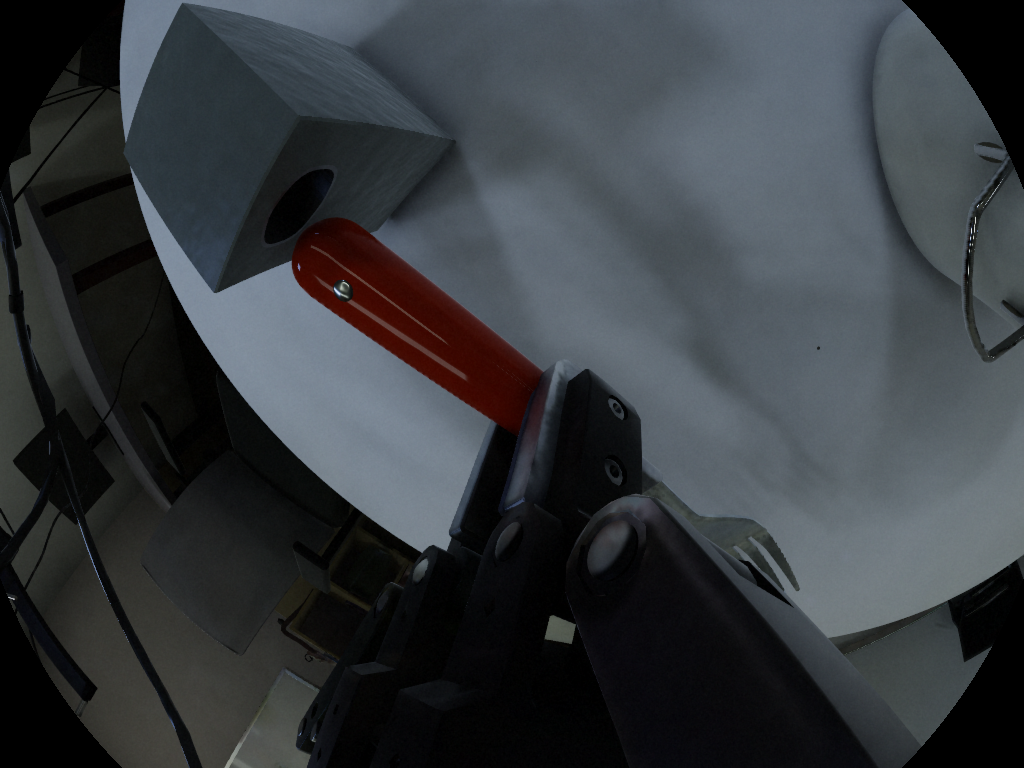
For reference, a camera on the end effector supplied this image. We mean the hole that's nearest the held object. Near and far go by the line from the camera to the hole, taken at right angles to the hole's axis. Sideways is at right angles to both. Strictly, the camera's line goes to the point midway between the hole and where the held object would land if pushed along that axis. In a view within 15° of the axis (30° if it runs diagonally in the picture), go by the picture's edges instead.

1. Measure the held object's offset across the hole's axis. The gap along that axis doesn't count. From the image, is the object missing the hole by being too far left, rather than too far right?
Yes
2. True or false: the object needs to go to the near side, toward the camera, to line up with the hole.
True
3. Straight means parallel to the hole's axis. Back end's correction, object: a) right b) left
b
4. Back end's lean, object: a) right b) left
a
